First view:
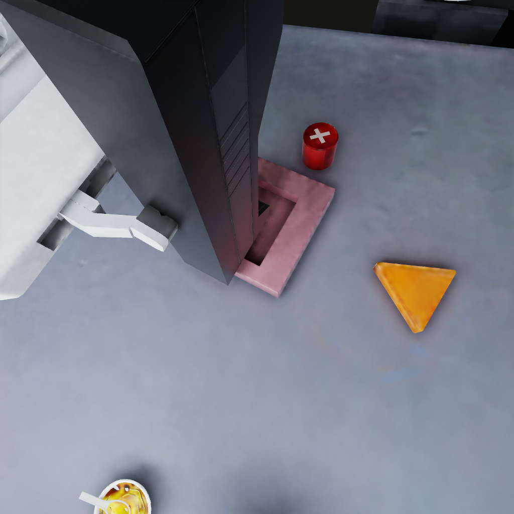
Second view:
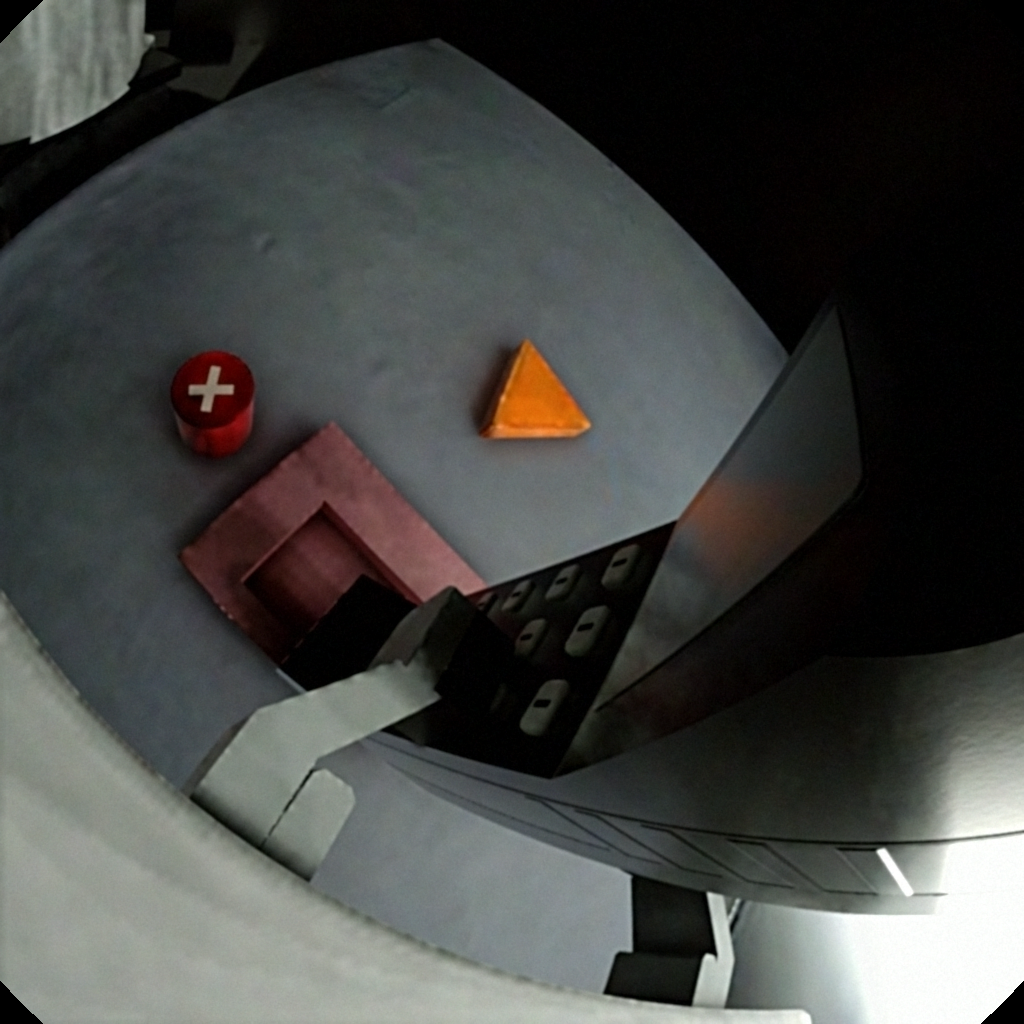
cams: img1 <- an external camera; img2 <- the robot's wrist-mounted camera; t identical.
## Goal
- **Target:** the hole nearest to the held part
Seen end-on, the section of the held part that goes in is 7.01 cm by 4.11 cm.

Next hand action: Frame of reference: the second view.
Tilt the held part's rear end 2.7° to the left and 4.7° toward the bottom of the picture, pivoting on its leading end. Shift the held part 1.25 cm to the left and 2.84 cm toward the top of the picture. Then guide it straight in.
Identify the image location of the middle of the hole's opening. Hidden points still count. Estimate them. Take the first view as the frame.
[258, 220]
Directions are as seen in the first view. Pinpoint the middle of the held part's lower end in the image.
[227, 238]
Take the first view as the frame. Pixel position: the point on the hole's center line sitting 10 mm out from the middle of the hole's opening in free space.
[257, 215]
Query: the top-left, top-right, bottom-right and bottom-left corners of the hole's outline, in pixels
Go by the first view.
[257, 178], [299, 197], [259, 266], [215, 244]
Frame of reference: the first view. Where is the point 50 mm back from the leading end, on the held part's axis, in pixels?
[221, 212]
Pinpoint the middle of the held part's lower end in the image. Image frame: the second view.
[387, 692]
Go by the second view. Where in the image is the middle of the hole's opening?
[353, 611]
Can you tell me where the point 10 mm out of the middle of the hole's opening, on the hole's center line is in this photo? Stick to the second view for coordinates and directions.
[359, 610]
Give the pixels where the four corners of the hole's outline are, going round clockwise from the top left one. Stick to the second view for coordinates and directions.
[239, 580], [324, 499], [458, 635], [388, 721]
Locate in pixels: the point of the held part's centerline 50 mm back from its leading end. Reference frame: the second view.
[447, 697]
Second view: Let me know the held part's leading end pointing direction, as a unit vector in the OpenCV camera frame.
[-0.54, 0.31, 0.78]
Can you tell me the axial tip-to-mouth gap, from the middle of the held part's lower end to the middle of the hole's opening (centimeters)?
0.34 cm
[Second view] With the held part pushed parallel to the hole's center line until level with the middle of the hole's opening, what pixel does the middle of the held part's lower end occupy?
[385, 691]
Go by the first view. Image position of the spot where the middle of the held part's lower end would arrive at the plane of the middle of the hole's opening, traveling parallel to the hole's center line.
[228, 240]
